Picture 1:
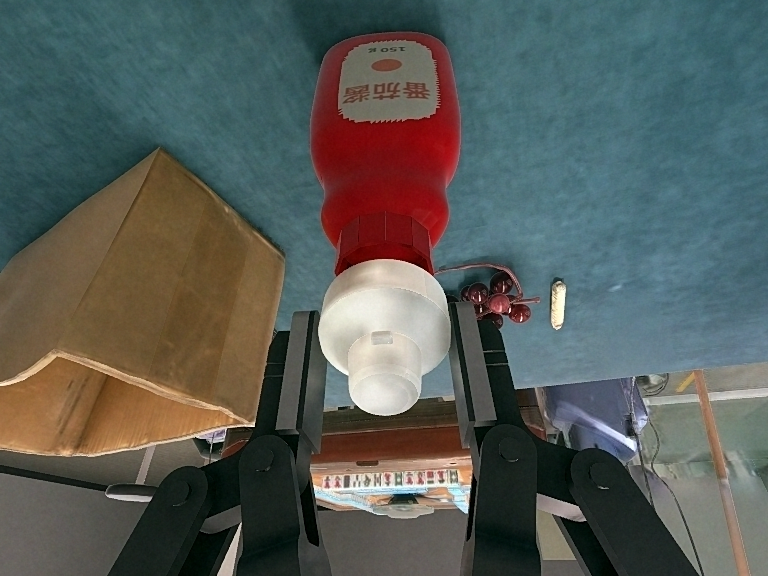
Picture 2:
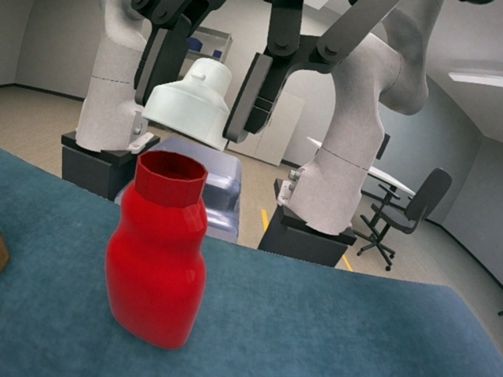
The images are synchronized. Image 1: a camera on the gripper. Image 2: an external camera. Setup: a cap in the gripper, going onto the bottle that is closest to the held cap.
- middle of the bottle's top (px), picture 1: (384, 273)
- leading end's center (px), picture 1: (385, 310)
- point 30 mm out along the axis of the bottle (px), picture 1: (383, 349)
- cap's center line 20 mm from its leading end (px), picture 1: (385, 353)
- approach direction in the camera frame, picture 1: [0.01, -0.82, 0.57]
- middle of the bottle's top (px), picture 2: (173, 164)
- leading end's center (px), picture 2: (181, 134)
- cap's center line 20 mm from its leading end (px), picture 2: (200, 95)
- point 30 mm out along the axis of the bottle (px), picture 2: (189, 103)
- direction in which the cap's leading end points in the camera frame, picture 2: [-0.41, 0.91, 0.06]
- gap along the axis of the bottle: 15.3 mm
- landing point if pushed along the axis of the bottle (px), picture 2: (173, 164)
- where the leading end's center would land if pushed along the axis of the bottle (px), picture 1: (385, 273)
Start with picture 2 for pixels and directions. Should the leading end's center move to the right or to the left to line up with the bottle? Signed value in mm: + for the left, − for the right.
0.3
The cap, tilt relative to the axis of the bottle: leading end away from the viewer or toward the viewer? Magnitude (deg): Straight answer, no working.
16.0 degrees toward
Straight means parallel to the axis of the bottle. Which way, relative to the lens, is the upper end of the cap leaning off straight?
Away from the lens
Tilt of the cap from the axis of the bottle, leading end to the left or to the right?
left
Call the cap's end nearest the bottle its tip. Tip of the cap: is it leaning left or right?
Left.
